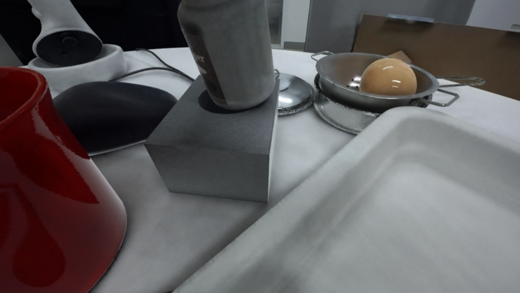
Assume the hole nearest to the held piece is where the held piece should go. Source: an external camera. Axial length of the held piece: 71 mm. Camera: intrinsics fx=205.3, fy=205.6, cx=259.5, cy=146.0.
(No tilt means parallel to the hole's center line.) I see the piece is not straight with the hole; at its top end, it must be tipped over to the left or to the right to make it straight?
It must be tipped to the right.
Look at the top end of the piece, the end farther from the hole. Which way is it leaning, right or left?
Left
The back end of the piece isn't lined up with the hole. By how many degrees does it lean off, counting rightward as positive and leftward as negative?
-9°
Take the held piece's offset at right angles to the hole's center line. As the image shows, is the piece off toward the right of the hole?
Yes
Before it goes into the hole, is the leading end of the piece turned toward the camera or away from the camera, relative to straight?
away
